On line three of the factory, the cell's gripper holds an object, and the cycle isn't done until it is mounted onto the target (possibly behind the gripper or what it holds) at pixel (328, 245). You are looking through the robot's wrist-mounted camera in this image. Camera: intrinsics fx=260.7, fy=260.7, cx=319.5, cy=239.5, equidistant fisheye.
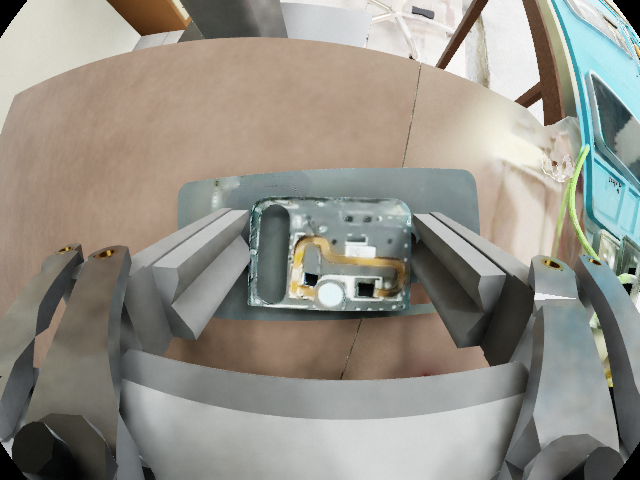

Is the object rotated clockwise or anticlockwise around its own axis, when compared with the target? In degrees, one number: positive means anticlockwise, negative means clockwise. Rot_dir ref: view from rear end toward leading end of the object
-4

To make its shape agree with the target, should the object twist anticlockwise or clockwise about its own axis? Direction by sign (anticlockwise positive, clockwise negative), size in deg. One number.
+4
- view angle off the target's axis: 1°

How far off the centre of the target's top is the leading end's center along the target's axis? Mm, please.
Can't tell exactly when looking along the axis: about 0 to 12 mm. A side view would help.

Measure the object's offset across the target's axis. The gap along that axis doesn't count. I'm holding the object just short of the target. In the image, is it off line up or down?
down

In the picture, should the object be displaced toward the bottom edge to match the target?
No
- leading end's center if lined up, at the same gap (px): (327, 245)
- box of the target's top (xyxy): [177, 169, 479, 317]

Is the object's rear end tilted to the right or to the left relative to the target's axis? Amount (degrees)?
Unclear from this view: somewhere between 25° left and 15° right. I'd look again from closer, or from another side.
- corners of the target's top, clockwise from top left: (177, 182), (475, 169), (479, 307), (183, 317)

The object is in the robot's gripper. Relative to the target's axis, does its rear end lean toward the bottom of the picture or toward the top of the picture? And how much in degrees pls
Can't tell exactly from this view: somewhere between 19° up and 22° down. I'd look again from closer, or from another side.
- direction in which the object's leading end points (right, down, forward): [0.05, 0.07, 1.00]

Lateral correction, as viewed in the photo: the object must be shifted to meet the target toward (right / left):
Left

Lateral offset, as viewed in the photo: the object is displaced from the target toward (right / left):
Right
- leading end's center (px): (329, 253)
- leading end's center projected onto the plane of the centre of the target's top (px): (329, 252)
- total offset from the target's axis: 3.4 mm
